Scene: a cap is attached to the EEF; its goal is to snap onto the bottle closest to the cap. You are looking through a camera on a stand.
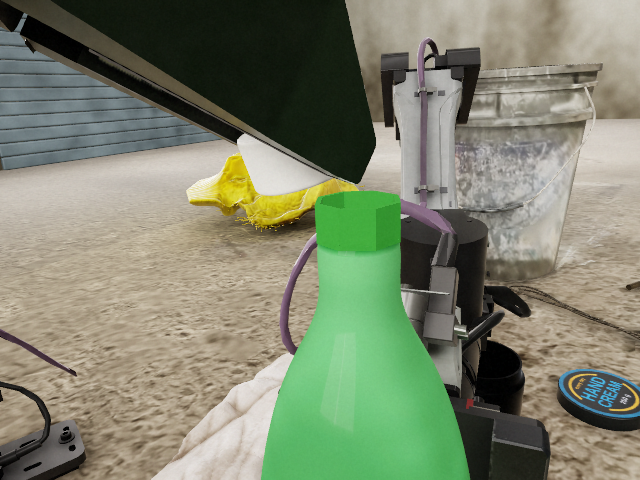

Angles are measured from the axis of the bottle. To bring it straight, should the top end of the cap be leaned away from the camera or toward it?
Lean it 7 degrees away from the camera.

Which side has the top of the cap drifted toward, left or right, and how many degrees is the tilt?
Left, 15°

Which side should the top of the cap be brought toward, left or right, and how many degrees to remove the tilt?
Right, 15°

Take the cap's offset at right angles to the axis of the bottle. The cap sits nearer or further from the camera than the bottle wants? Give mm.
Further, 2.7 mm.

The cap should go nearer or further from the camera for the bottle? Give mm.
Nearer, 2.7 mm.

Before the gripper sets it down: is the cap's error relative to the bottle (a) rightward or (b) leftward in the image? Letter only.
b

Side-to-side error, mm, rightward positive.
-13.8 mm
